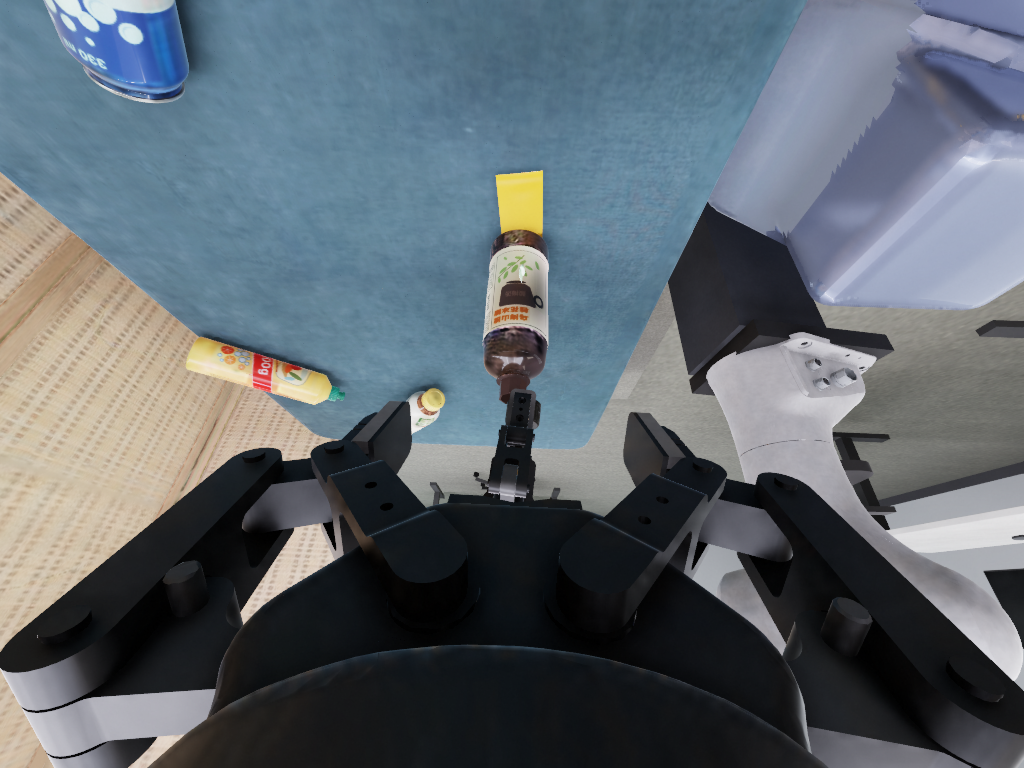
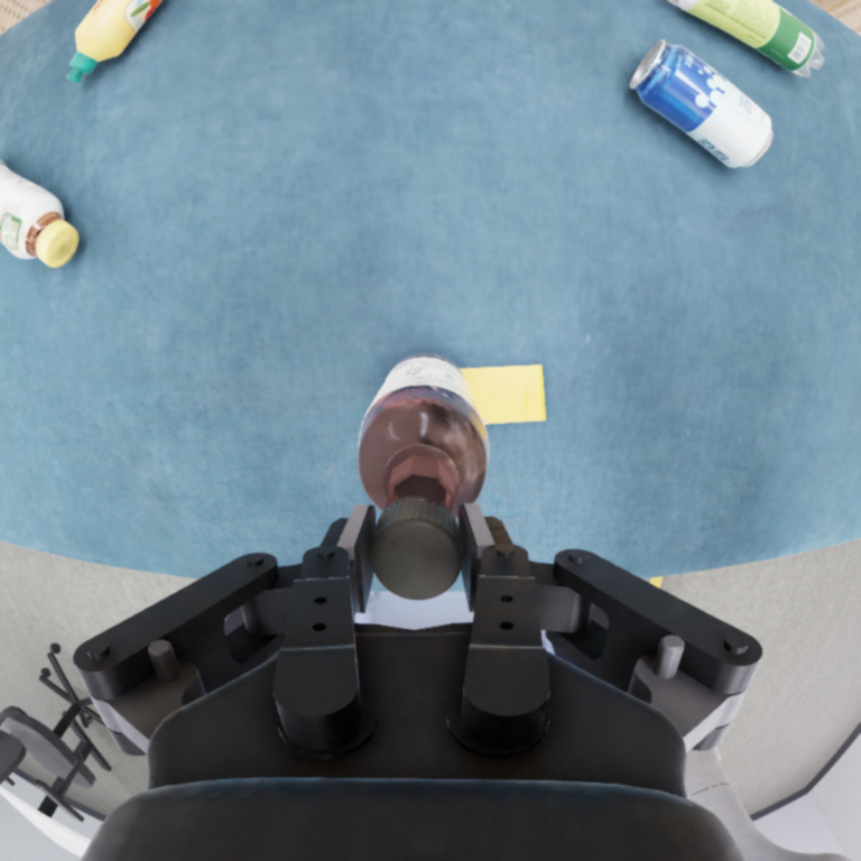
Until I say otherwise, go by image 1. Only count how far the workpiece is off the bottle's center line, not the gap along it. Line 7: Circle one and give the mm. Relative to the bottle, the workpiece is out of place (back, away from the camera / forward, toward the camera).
Back, away from the camera, 0.9 mm
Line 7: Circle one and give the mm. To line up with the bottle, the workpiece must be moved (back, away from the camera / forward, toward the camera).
Forward, toward the camera, 0.9 mm
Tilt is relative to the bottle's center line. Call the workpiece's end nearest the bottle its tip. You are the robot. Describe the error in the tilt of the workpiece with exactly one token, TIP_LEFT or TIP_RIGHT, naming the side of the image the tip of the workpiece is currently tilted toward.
TIP_RIGHT
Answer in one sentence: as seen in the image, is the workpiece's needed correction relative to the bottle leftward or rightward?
Its needed correction is leftward.
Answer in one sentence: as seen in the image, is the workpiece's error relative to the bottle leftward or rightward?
Its error is rightward.
